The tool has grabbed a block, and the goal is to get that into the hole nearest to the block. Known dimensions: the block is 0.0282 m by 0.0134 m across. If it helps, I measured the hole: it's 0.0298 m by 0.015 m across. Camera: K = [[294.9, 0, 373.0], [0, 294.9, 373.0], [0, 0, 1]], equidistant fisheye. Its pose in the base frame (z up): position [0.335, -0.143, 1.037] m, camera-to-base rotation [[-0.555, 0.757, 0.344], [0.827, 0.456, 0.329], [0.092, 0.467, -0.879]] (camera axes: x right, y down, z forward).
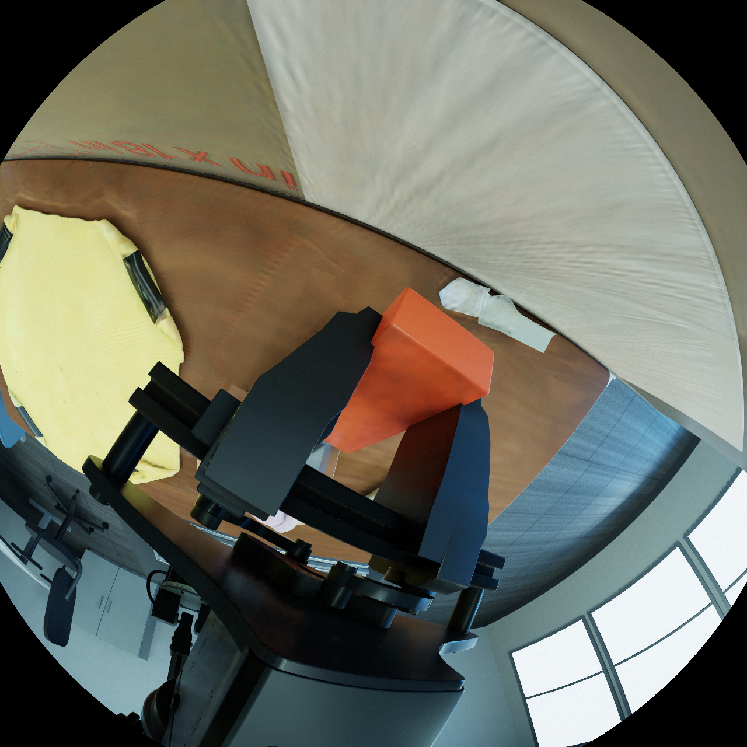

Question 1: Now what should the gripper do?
Tilt the block's back end 6 degrees to the right and 8 degrees toward the top of the picture, pivoting on its leading end. Twist it 7 degrees anticlockwise, as seen from its back end. Move the block 11.5 mm to the left and 8.4 mm toward the bottom of the picture. Then push it straight in.
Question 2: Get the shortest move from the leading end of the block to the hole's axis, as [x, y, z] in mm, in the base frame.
[4.7, -9.6, 9.4]
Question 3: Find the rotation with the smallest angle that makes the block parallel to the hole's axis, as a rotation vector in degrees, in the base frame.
[-2, -9, -4]
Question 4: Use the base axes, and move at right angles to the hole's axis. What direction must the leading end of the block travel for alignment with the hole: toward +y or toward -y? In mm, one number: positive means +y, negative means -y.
-9.6
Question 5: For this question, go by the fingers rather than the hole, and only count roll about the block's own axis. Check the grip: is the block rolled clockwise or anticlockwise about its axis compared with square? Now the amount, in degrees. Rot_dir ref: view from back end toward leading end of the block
2 degrees anticlockwise
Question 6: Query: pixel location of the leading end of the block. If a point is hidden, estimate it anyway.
(327, 427)
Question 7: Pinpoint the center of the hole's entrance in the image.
(294, 446)
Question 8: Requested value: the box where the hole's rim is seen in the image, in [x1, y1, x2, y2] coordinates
[260, 419, 325, 471]
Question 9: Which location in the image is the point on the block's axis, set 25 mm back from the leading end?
(347, 414)
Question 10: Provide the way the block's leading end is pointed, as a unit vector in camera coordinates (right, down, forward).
[-0.44, 0.38, 0.81]
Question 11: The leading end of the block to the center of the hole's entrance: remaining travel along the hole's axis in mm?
11.8 mm
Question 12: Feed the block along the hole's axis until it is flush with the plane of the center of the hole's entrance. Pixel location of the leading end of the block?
(317, 435)
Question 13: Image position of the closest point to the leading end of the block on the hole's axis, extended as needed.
(302, 439)
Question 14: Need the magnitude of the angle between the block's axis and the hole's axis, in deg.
10
